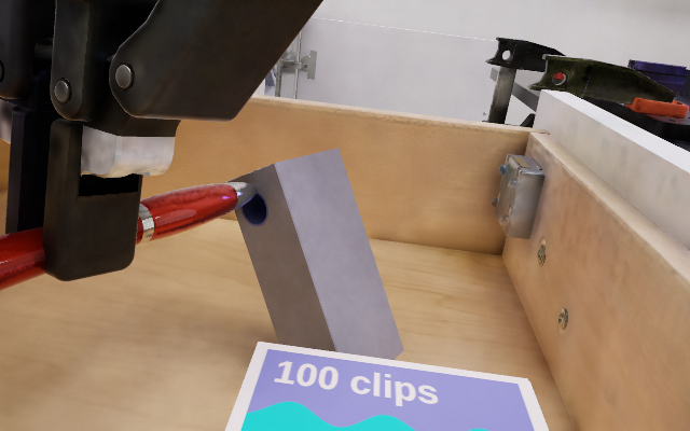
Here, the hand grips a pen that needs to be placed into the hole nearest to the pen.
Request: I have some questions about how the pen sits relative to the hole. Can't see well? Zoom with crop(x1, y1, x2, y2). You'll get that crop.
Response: crop(180, 130, 300, 250)
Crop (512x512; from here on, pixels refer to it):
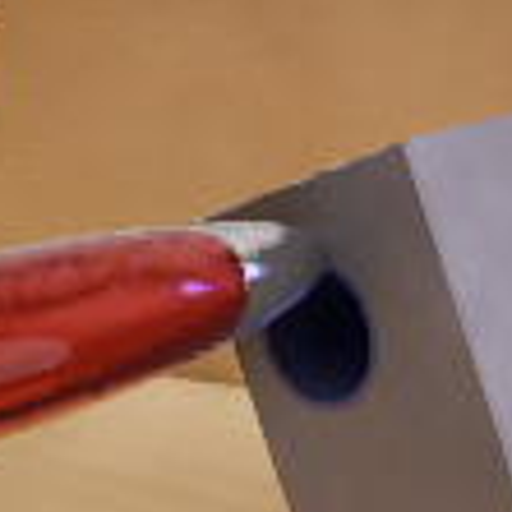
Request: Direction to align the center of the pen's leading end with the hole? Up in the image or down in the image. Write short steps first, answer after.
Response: Leading end at x=316, y=253, hole at x=316, y=333
Gap along the axis ≈ 0.5 mm
Pushed straight in, it lands at x=320, y=252
Its miss has a component of 76.8 px up in the image
Scale that way ≈ 11.74 px/mm
Offset = 76.8 / 11.74 = 6.5 mm
Answer: down
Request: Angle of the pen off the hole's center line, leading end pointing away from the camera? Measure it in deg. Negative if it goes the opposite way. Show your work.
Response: If it were straight, the pen would be seen about 45° from end-on
It's seen about 39° from end-on
Its rear end leans 45 - 39 = 6° towards the camera, so its leading end points away from the camera
Answer: 6
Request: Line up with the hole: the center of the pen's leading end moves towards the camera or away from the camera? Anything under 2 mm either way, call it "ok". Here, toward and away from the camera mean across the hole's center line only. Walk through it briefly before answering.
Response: Leading end at x=316, y=253, hole at x=316, y=333
Gap along the axis ≈ 0.5 mm
Pushed straight in, it lands at x=320, y=252
Its miss has a component of 27.3 px towards the camera
Scale that way ≈ 8.36 px/mm
Offset = 27.3 / 8.36 = 3.3 mm
Answer: away
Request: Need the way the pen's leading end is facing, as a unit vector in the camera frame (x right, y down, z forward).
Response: [0.48, -0.22, 0.85]
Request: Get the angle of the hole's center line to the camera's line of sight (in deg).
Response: 45°
